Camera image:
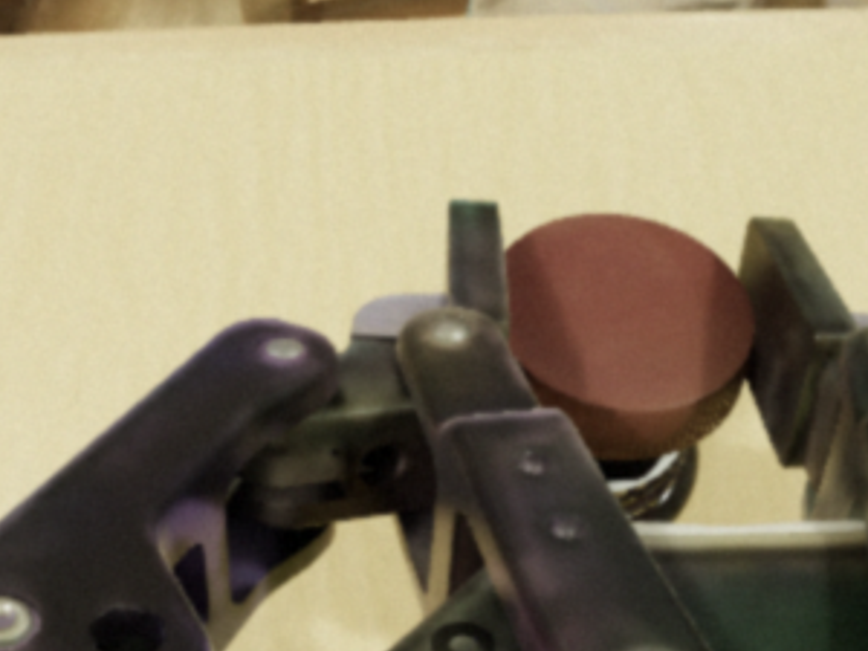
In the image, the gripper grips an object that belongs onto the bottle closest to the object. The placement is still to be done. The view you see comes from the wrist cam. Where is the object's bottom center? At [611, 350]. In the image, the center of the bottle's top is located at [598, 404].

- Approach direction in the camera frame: [-0.04, 0.67, 0.74]
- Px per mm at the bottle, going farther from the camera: 4.8
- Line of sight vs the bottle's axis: 25 deg
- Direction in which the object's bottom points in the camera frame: [-0.10, 0.82, 0.56]
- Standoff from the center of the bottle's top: 36.2 mm
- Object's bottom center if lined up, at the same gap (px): [624, 308]
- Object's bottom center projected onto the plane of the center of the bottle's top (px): [586, 440]
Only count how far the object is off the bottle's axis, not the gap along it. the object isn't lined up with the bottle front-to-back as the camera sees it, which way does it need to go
back, away from the camera
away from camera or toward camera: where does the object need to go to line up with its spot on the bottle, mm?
away from camera, 7.8 mm
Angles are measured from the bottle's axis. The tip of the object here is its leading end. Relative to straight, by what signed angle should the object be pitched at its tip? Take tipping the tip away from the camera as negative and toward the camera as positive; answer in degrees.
-14°
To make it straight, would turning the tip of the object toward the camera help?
No
